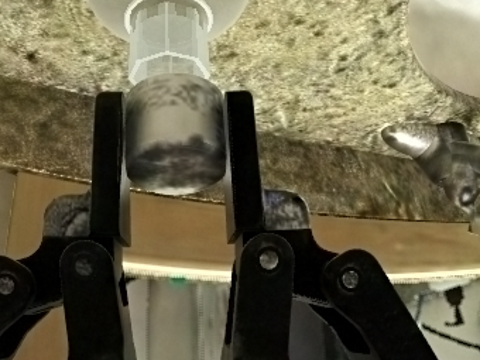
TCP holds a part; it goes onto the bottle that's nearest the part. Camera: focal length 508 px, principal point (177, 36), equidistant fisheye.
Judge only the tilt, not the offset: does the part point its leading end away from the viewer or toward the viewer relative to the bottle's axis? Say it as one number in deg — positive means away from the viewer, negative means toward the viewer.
4

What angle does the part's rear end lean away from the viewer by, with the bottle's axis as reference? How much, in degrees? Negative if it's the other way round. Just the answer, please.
-4

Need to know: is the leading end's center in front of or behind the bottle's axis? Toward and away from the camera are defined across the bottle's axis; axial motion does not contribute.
behind

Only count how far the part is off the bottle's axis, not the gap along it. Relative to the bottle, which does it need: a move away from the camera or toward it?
toward

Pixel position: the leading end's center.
(174, 106)

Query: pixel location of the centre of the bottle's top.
(168, 77)

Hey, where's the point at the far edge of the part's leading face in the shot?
(174, 134)

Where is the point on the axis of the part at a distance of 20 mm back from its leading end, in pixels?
(175, 165)

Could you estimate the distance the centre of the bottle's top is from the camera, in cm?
14.4 cm

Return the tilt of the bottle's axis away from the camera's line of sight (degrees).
53 degrees

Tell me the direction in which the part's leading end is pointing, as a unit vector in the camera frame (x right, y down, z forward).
[-0.02, -0.70, 0.72]

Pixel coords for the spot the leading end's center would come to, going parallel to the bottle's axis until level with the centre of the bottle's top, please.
(174, 89)
